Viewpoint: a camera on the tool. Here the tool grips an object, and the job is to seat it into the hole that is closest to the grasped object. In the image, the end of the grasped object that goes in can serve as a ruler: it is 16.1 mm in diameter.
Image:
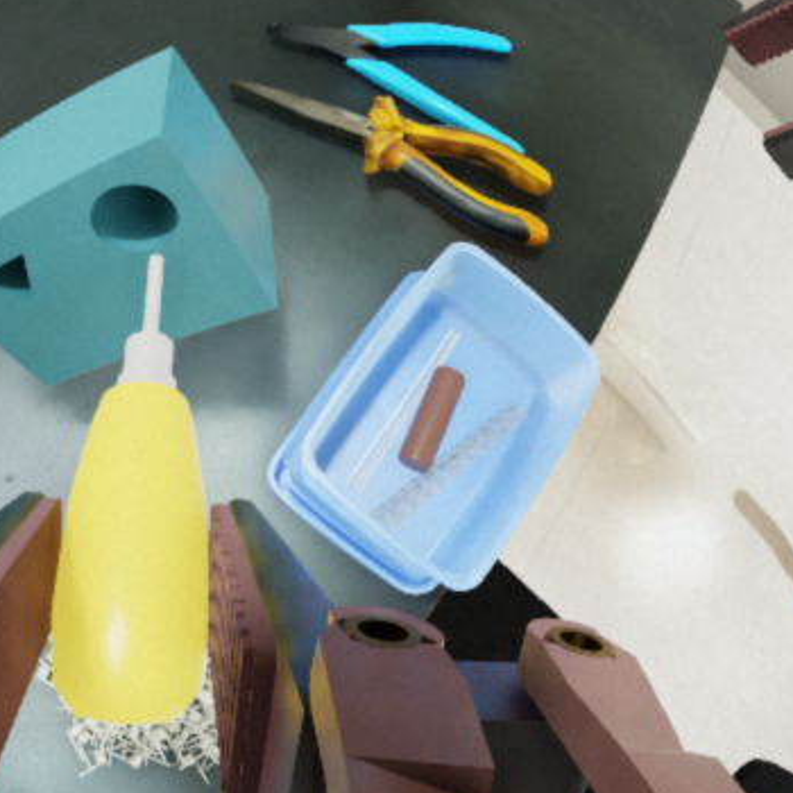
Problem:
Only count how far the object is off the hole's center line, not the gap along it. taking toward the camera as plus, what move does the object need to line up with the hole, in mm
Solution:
-2.8 mm
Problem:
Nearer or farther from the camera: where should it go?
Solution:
farther
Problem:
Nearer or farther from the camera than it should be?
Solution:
nearer
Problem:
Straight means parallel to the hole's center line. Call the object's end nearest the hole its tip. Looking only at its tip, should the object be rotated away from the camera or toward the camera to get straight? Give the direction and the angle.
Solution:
Away from the camera, 5°
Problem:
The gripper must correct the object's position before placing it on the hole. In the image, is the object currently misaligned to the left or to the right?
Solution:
To the right
